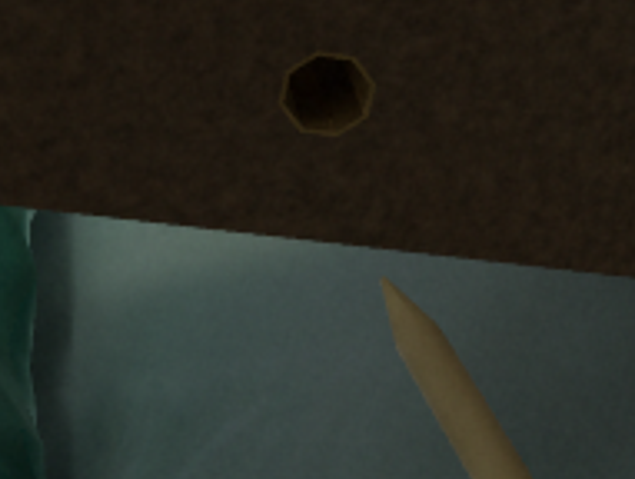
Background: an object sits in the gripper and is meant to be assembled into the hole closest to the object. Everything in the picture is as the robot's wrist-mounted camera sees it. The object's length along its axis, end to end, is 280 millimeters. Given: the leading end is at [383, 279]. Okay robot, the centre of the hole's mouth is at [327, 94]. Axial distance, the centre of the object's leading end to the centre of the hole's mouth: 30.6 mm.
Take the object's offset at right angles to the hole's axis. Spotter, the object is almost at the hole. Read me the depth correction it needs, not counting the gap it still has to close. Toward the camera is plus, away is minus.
+3.5 mm
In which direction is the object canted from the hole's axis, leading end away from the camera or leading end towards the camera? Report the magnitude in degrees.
Away, 2°
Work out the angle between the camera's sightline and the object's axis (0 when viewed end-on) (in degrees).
31°
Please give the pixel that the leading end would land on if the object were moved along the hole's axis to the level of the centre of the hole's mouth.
[329, 126]
